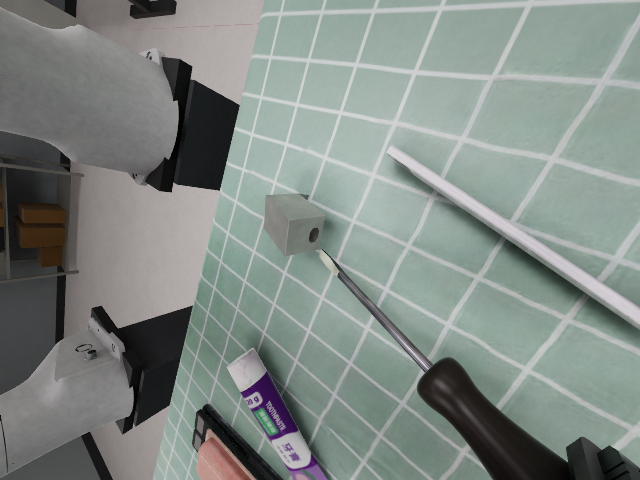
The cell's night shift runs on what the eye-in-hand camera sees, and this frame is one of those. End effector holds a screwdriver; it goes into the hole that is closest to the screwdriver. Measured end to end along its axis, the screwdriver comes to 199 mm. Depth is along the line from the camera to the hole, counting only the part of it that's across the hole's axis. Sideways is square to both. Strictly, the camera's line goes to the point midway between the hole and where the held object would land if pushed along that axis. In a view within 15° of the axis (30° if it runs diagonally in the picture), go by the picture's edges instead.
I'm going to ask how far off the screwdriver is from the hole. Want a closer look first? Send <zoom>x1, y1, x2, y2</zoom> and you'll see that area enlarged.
<zoom>280, 190, 380, 290</zoom>
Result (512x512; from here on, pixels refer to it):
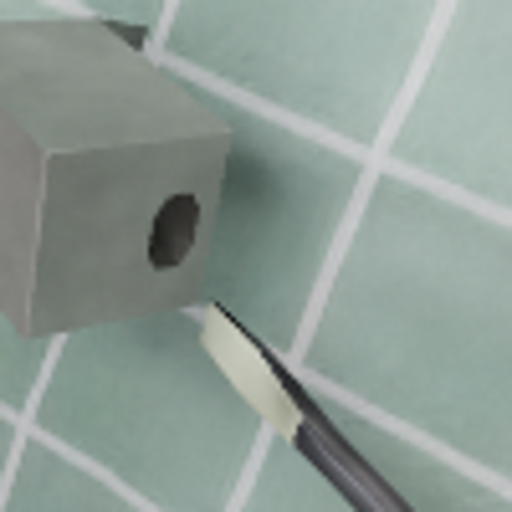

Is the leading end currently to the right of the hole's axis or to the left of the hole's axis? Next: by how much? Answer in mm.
Left, 5.8 mm

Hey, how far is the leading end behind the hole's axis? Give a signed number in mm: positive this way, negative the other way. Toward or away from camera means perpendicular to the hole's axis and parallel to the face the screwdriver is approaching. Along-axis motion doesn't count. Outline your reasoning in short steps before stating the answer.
Leading end at x=207, y=321, hole at x=173, y=231
Gap along the axis ≈ 10.3 mm
Pushed straight in, it lands at x=172, y=284
Its miss has a component of 37.2 px away from the viewer
Scale that way ≈ 4.48 px/mm
Offset = 37.2 / 4.48 = 8.3 mm
So: 8.3
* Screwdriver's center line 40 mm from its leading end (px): x=373, y=498
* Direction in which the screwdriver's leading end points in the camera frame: [-0.53, -0.53, 0.66]
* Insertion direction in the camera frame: [-0.52, -0.52, 0.68]
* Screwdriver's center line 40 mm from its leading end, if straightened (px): x=371, y=494
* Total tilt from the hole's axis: 1 degree
